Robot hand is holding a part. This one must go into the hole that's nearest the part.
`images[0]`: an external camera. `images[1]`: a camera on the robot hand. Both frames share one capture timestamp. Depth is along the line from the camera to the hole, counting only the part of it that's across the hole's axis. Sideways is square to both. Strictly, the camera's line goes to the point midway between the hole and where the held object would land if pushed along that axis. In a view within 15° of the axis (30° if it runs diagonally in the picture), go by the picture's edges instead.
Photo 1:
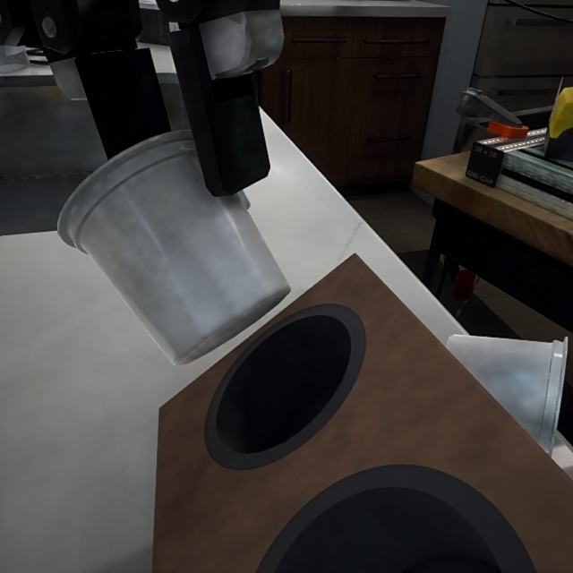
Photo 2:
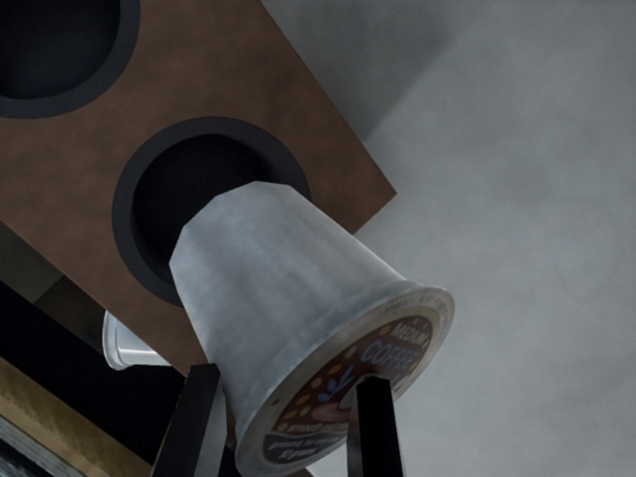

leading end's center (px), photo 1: (236, 328)
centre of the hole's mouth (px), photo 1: (280, 378)
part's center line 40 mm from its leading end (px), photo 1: (155, 208)
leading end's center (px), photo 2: (242, 244)
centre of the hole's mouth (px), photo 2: (219, 218)
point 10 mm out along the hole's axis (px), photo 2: (224, 225)
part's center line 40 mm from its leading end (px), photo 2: (339, 367)
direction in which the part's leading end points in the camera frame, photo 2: [-0.57, -0.60, 0.57]
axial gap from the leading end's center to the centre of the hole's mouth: 18 mm
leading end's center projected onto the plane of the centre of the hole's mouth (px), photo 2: (229, 229)
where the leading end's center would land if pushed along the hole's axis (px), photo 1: (277, 369)
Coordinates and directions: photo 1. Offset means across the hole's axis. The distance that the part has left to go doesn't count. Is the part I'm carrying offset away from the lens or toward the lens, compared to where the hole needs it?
It's offset away from the lens.
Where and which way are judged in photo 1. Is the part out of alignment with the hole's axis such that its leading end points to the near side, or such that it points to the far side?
near side
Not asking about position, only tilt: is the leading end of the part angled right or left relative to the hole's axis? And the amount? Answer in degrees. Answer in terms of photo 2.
left, 18°
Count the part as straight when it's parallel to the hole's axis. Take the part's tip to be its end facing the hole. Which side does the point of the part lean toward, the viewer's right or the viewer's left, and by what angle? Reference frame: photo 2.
The viewer's left, 18°
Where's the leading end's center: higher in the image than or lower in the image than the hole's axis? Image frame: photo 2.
lower
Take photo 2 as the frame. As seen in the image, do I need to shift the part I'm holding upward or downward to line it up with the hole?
upward
